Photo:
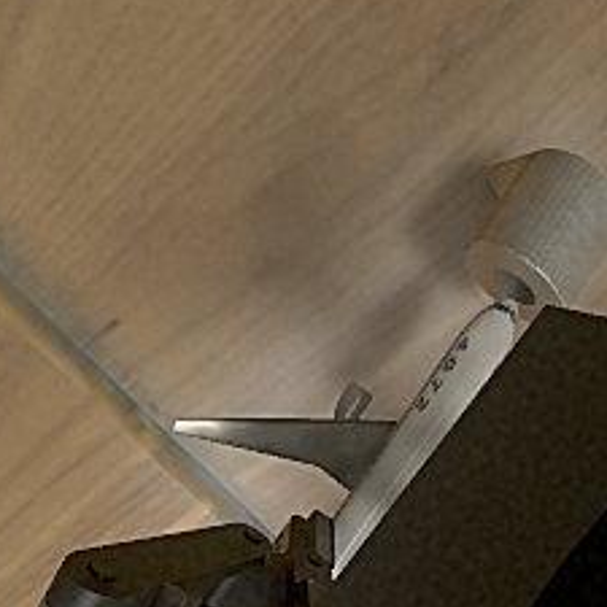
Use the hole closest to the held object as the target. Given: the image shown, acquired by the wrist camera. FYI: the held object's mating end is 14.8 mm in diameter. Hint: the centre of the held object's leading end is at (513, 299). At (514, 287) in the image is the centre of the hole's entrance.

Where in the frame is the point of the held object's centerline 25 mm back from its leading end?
(466, 367)

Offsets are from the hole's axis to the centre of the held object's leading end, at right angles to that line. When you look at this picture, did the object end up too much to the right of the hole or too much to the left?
right

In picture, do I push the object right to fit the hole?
No

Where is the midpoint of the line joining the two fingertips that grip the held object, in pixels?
(335, 559)

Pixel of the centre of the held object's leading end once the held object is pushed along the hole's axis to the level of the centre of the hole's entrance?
(518, 291)
